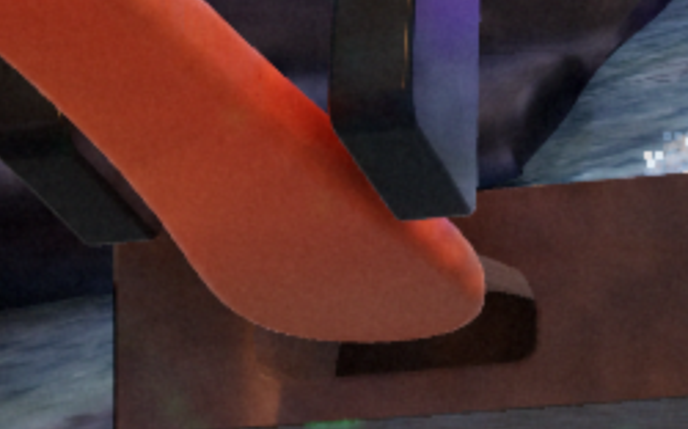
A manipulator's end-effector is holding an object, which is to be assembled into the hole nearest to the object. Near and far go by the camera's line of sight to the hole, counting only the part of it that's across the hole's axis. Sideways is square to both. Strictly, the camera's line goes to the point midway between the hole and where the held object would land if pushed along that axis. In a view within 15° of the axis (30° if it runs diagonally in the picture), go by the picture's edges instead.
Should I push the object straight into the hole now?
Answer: No. Swing the object's back end 4° down in the image, pivoting on its leading end. Then slide it straight in.
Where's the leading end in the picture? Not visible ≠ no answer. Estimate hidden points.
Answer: (398, 305)
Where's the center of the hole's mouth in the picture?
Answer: (393, 307)
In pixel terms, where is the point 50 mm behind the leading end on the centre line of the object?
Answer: (214, 139)
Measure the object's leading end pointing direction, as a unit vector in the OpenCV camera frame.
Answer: [0.18, 0.24, 0.95]
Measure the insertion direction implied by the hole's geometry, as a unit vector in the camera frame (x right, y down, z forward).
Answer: [0.19, 0.16, 0.97]
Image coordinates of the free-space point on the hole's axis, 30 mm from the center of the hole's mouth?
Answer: (288, 244)
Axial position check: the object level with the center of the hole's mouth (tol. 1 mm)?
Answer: yes
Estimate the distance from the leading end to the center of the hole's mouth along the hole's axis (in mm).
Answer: 1.0 mm
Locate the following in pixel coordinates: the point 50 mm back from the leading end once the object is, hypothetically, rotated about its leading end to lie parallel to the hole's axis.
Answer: (203, 187)
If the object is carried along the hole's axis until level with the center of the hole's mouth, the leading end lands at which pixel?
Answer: (401, 307)
